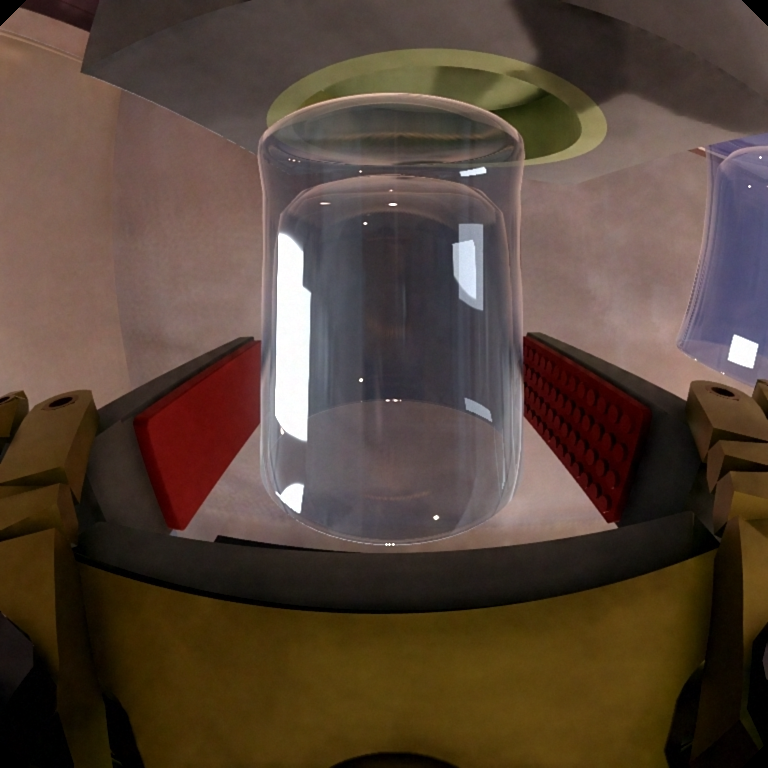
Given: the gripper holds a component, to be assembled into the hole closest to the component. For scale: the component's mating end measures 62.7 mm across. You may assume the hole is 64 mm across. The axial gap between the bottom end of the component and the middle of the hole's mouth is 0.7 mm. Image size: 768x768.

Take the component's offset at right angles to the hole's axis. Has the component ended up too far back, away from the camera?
Yes
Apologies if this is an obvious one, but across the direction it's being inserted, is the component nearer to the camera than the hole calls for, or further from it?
further
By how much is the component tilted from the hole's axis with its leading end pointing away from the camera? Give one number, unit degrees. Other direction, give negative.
0
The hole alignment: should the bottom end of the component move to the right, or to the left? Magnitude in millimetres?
11 mm right
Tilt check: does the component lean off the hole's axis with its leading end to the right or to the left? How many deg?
0°
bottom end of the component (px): [391, 140]
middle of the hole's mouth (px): [437, 131]
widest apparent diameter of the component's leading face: 261 px
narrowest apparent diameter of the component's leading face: 79 px
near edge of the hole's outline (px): [449, 66]
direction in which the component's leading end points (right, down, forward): [0.00, -0.93, -0.36]
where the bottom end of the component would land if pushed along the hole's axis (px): [391, 137]
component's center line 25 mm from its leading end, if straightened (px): [391, 237]
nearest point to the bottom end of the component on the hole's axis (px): [437, 133]
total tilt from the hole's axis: 0°
